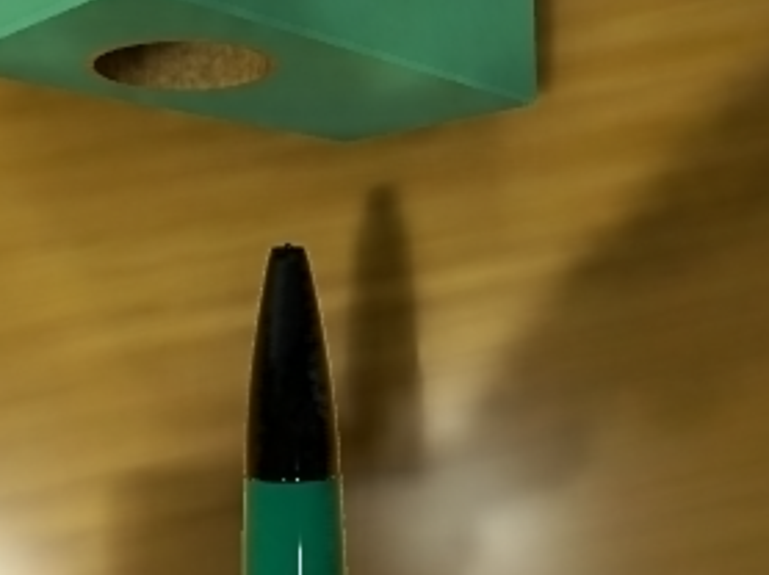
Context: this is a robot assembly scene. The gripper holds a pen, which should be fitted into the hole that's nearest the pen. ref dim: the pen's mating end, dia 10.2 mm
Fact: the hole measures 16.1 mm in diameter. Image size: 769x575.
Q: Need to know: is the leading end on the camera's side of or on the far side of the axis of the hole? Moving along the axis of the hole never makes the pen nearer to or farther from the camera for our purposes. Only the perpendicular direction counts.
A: Far side
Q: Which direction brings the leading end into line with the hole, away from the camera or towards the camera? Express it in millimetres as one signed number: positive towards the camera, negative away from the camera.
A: +4.0
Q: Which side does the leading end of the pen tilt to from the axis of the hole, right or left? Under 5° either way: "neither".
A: neither
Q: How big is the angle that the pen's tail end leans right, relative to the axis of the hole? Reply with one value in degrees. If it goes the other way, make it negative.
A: -0.9
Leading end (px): x=287, y=243
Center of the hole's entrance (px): x=182, y=67
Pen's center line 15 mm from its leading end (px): x=291, y=398
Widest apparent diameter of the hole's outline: 178 px
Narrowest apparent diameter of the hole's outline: 48 px
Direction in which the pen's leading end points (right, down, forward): [-0.02, -1.00, -0.05]
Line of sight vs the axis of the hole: 75.0°
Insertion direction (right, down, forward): [-0.04, -1.00, -0.04]
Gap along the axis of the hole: 15.9 mm
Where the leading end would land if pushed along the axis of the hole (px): x=281, y=77
